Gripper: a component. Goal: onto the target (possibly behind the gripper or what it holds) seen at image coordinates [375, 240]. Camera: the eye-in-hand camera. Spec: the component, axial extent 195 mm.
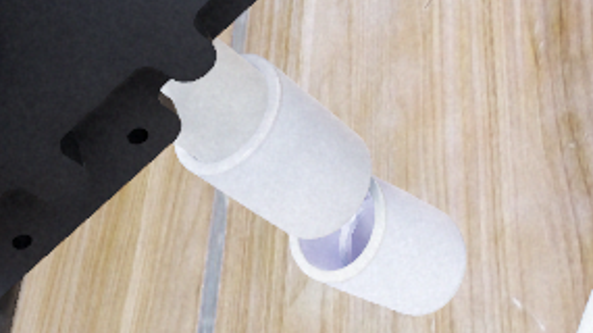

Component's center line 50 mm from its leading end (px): (207, 99)

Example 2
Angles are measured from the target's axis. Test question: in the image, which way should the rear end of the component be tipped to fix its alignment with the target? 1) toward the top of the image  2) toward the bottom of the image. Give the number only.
2
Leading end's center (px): (320, 181)
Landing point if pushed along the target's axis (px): (382, 211)
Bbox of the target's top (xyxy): [338, 196, 415, 286]
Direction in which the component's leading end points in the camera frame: [0.64, 0.52, 0.57]
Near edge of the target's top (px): (411, 257)
